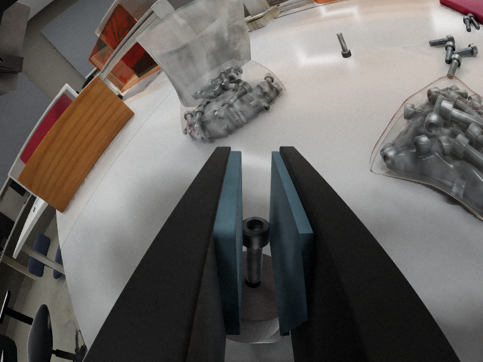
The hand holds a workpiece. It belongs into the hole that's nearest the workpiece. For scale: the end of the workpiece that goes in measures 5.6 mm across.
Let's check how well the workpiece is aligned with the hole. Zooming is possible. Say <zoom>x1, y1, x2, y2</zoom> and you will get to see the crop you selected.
<zoom>200, 220, 300, 320</zoom>
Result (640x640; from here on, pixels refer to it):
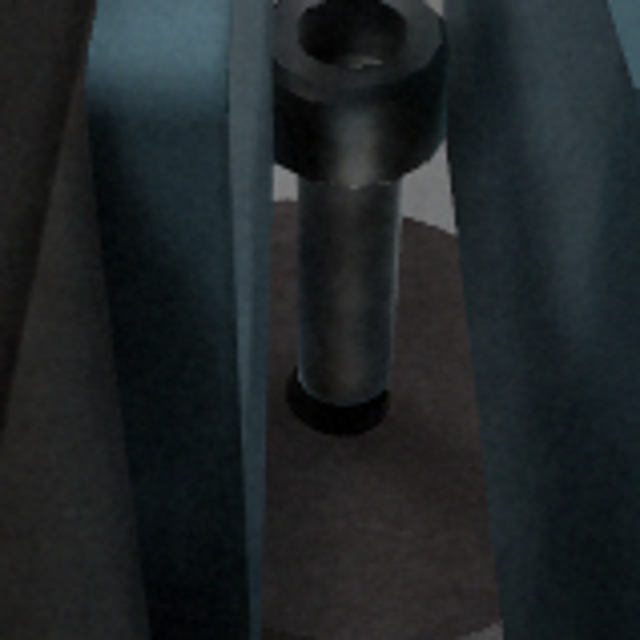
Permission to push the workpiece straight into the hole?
Not yet. Swing the workpiece's rear end 9° right and 3° away from the camera, pivoting on its leading end. Then slide it straight in.
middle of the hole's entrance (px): x=337, y=395
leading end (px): x=344, y=374
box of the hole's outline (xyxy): [285, 355, 388, 437]
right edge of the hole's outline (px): x=389, y=408
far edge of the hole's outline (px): x=348, y=357
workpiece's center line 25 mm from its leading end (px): x=352, y=47
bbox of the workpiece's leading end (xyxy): [297, 340, 391, 410]
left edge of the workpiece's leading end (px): x=297, y=366
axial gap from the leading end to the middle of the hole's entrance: 2.3 mm
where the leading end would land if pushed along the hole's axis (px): x=337, y=397
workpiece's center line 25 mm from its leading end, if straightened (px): x=432, y=48
